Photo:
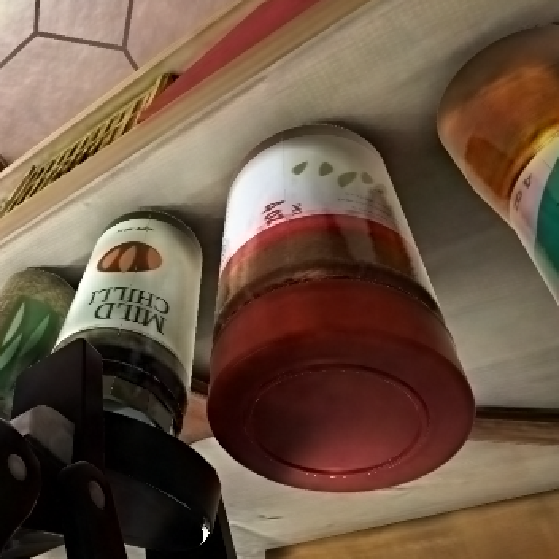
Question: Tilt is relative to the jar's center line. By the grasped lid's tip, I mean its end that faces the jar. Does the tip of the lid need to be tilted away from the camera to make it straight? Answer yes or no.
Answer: yes
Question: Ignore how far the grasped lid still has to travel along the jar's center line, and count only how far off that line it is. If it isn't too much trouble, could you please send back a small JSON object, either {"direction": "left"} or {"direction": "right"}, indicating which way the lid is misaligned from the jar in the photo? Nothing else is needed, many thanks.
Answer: {"direction": "right"}
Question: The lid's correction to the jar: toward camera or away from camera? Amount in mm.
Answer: Away from camera, 22.7 mm.
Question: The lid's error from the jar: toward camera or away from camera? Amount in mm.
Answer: Toward camera, 22.7 mm.
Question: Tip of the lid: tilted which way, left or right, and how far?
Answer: 5° to the right
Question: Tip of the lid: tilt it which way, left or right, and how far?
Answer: 5° to the left
